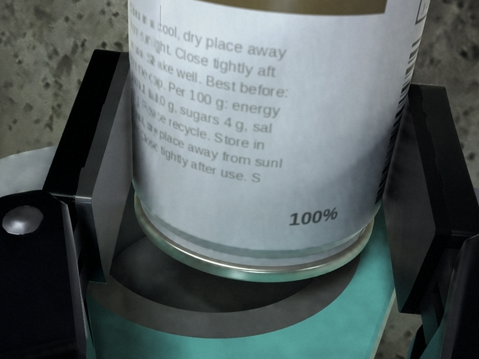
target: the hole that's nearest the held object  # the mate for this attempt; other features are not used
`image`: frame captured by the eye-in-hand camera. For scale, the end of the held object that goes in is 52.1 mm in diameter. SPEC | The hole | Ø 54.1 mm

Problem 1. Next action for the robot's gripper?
Tilt the held object's rear end 4 degrees closer to the camera, pivoting on its leading end. Shift the held object 8.6 mm left and 1.1 mm farther from the camera. Then slide it straight in.
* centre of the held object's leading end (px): [253, 205]
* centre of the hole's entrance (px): [213, 221]
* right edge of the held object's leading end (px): [370, 215]
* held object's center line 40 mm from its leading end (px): [273, 22]
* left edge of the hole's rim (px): [92, 211]
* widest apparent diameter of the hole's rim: 244 px
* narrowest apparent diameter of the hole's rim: 156 px
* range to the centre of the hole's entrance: 13.4 cm
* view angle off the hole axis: 51 degrees
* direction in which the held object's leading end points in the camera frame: [-0.07, 0.85, 0.52]
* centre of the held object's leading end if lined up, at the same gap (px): [214, 199]
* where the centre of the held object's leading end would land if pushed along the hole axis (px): [251, 227]
